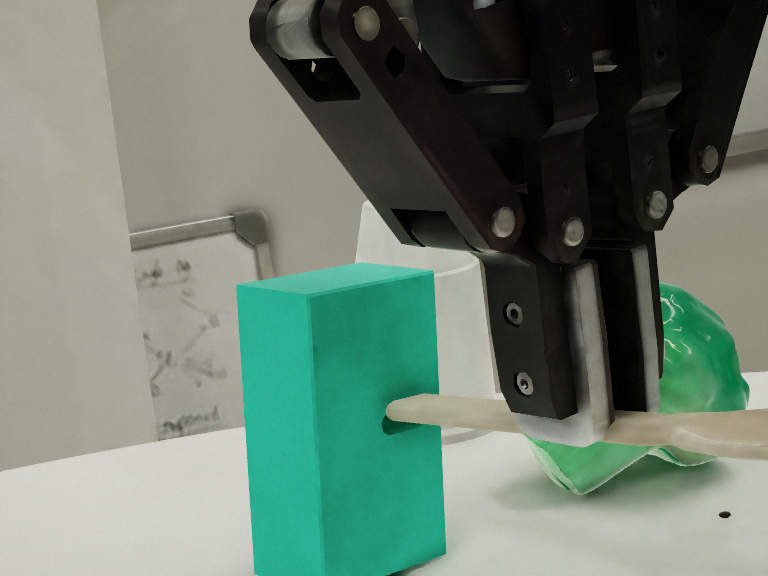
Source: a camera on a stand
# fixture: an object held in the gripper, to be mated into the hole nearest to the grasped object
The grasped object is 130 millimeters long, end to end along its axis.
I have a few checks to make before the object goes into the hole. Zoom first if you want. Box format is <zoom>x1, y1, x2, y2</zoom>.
<zoom>350, 260, 570, 480</zoom>
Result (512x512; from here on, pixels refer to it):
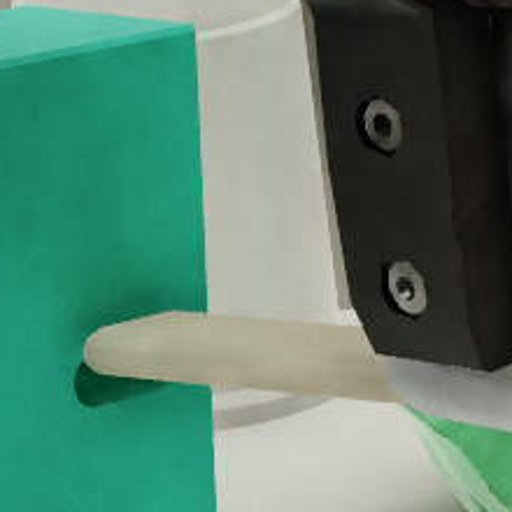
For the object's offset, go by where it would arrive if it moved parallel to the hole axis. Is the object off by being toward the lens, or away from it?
Toward the lens, 2 mm.
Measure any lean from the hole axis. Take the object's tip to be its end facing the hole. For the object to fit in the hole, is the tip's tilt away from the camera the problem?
Yes
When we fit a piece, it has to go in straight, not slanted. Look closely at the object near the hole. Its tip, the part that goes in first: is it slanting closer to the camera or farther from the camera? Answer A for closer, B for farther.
B
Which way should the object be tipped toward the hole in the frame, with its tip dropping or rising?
rising
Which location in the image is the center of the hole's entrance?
(128, 371)
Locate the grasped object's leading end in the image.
(131, 341)
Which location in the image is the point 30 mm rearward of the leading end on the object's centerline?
(342, 357)
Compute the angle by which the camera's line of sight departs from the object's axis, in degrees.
41 degrees
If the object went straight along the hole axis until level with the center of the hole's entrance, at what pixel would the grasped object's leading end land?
(117, 338)
